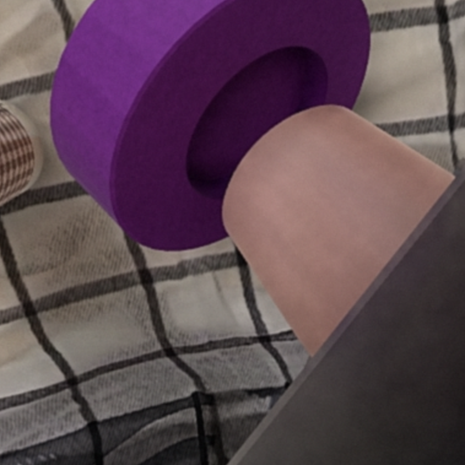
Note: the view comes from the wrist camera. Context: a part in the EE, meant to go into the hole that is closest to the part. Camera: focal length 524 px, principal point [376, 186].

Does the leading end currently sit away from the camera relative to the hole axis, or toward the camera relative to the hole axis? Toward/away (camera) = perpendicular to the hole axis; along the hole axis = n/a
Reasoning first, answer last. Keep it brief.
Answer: Leading end at [294, 175], hole at [263, 127]
Gap along the axis ≈ 18.5 mm
Pushed straight in, it lands at [258, 144]
Its miss has a component of 7.4 px away from the camera
Scale that way ≈ 1.5 px/mm
Offset = 7.4 / 1.5 = 4.9 mm
Final answer: Away

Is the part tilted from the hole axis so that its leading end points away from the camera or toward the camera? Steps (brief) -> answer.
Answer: If it were straight, the part would be seen about 65° from end-on
It's seen about 57° from end-on
Its rear end leans 65 - 57 = 8° toward the camera, so its leading end points away from the camera
Final answer: Away

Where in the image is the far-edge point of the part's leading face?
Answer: [326, 201]

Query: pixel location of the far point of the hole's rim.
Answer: [294, 154]

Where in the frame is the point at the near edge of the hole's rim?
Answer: [220, 88]

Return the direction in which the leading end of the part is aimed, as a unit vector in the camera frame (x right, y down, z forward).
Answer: [-0.68, -0.59, 0.44]

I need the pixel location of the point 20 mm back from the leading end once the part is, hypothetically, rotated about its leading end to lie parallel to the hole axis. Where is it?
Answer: [336, 210]

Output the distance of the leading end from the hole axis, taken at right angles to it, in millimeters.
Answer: 7.6
